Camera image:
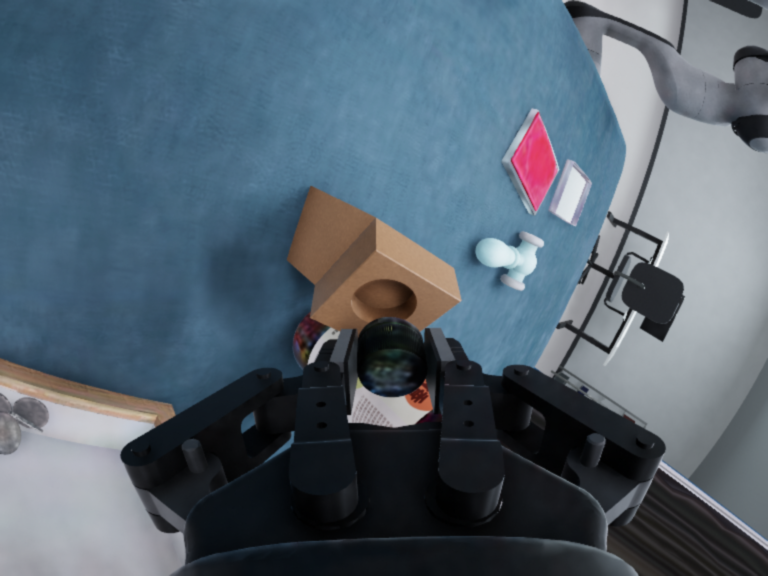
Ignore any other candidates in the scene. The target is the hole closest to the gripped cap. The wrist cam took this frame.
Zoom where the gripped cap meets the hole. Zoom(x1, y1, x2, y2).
zoom(310, 240, 490, 420)
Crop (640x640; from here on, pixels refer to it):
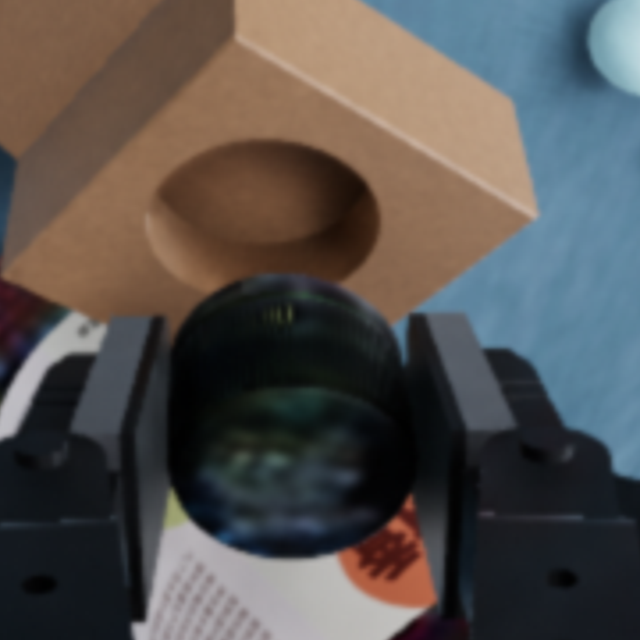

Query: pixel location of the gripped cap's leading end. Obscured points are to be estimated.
(286, 364)

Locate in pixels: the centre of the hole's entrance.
(263, 226)

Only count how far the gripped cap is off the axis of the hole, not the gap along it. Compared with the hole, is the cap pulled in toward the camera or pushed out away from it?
Pulled in

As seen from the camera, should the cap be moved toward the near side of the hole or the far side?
far

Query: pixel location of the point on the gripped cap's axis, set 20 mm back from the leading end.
(292, 480)

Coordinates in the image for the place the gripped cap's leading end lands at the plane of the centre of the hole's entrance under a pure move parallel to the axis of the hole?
(279, 209)

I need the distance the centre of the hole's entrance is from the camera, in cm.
18.2 cm

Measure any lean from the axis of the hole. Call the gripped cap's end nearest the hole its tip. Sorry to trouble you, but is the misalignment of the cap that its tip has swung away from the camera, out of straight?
Yes

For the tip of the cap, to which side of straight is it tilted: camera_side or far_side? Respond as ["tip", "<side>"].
["tip", "far_side"]

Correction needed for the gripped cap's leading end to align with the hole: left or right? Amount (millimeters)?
left, 2.3 mm

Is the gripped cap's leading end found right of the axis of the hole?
yes

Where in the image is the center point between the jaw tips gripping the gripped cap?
(289, 407)

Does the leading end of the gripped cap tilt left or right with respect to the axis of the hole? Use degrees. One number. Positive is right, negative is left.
-1

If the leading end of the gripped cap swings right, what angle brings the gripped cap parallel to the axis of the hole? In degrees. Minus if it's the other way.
1
